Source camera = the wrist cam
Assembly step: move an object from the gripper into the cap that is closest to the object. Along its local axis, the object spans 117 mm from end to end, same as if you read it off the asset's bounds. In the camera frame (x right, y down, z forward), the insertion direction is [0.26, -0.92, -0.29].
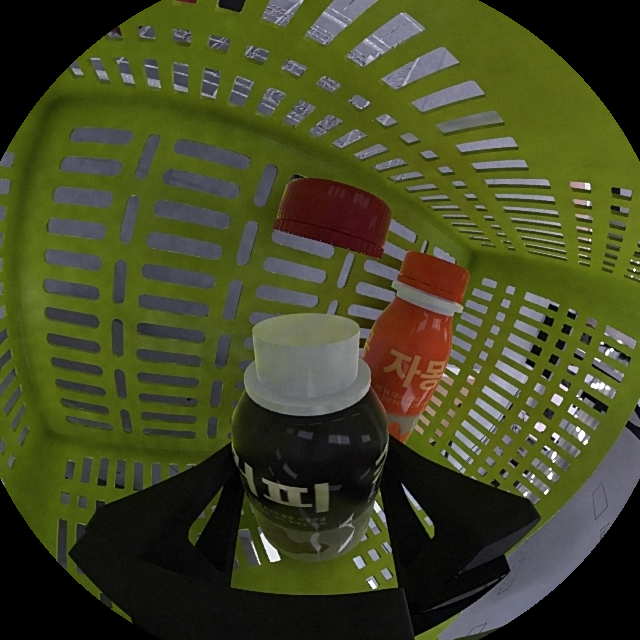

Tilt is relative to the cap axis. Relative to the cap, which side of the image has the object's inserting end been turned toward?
Left

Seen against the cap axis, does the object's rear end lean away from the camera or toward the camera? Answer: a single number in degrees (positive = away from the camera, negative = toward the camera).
-1

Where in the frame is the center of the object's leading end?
(305, 326)

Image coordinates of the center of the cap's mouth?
(327, 243)

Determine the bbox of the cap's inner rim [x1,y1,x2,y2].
[277, 230, 376, 257]

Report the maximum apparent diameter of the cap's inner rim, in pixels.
102 px

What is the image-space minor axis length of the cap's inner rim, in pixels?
2 px

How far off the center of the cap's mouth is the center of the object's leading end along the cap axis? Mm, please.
26.9 mm

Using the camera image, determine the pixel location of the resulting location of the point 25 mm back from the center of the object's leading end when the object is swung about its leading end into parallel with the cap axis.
(289, 389)

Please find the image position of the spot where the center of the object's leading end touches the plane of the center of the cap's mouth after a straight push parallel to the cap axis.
(328, 242)
